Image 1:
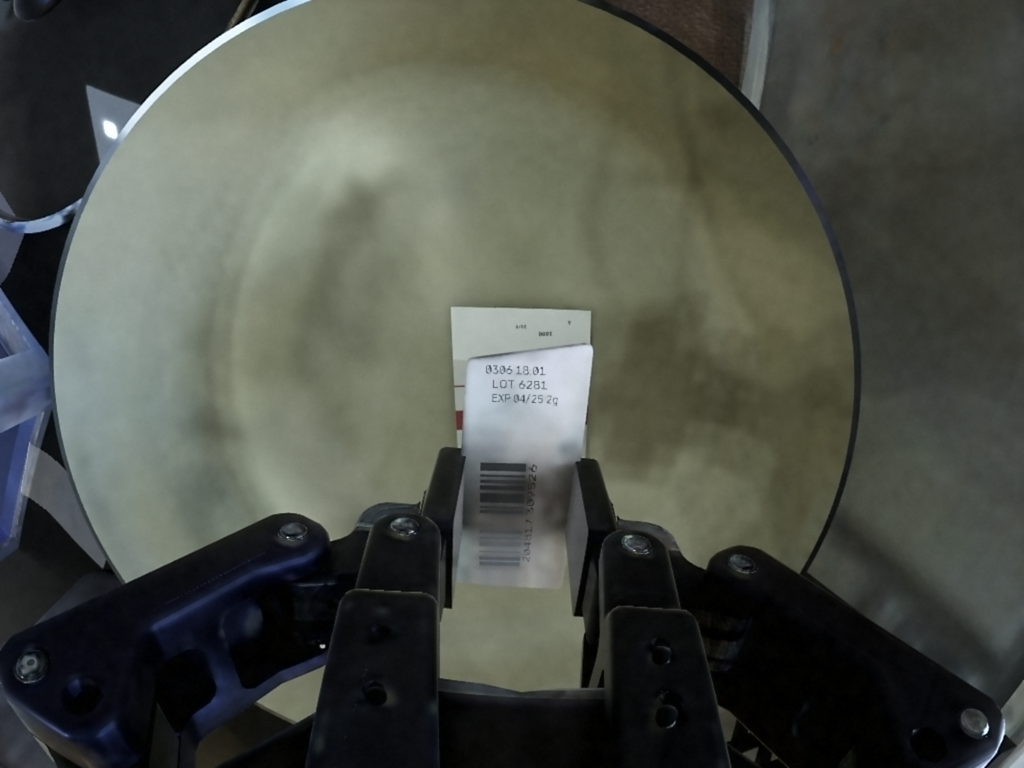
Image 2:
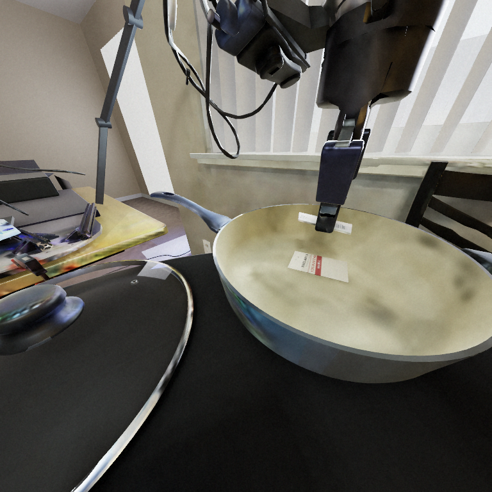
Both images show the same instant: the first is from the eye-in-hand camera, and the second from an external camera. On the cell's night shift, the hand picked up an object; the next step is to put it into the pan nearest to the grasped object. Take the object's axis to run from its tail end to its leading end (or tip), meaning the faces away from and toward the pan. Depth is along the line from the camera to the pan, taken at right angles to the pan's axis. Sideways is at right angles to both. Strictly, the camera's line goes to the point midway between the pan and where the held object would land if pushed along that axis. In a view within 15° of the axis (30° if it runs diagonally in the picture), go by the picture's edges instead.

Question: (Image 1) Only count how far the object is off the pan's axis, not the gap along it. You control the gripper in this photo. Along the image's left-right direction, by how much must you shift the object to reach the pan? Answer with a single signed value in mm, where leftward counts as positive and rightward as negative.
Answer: +27.1 mm
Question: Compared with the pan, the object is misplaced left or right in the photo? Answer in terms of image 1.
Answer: Right
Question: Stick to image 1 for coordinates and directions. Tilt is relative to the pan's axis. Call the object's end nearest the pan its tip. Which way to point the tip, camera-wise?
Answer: Away from the camera.
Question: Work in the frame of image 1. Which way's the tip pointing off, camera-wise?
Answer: Toward the camera.
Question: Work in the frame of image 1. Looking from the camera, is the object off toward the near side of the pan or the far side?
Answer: Near side
